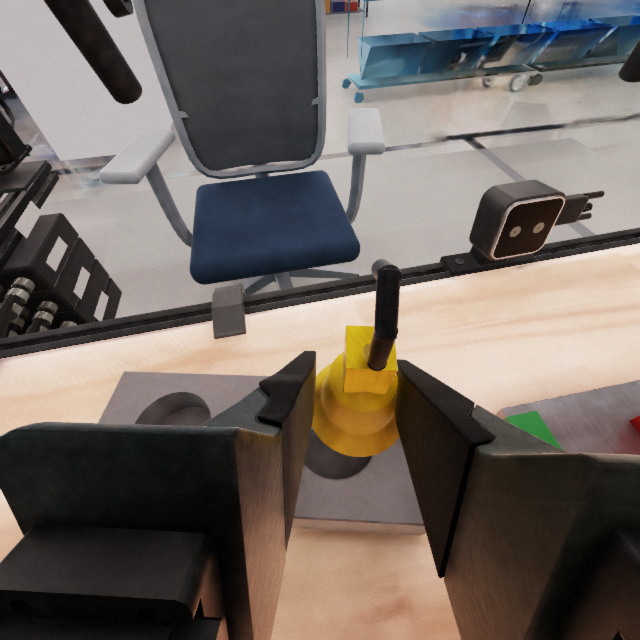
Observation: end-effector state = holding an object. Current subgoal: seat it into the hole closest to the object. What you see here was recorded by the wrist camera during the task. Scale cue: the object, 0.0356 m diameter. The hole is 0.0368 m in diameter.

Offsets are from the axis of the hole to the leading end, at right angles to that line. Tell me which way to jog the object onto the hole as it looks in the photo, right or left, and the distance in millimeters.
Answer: Left, 7 millimeters

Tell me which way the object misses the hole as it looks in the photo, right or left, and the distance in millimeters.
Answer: Right, 7 millimeters

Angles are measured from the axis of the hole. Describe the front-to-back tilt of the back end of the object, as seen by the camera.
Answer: Leaning toward the camera
